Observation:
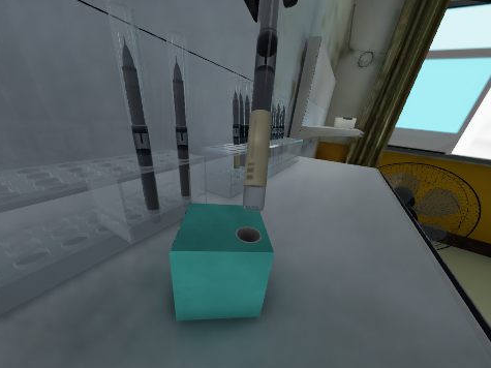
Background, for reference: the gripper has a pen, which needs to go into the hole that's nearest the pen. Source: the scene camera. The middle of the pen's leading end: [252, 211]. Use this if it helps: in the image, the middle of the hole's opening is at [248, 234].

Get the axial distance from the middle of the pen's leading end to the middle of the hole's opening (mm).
12.0

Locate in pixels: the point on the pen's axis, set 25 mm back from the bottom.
[257, 155]

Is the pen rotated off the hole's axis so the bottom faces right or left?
right

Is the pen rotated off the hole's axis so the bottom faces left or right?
right

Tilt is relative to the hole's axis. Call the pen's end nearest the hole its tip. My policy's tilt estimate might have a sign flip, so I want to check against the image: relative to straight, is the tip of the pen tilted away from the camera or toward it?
The tip is tilted toward the camera.

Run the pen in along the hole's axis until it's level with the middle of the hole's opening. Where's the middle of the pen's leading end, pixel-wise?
[249, 233]

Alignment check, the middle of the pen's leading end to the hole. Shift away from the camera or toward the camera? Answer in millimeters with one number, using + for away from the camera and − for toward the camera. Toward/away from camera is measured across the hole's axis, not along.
-0.6

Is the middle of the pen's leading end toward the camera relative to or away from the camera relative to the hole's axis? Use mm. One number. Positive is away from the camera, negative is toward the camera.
0.6

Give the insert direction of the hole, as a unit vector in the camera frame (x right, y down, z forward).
[-0.10, 0.90, 0.43]
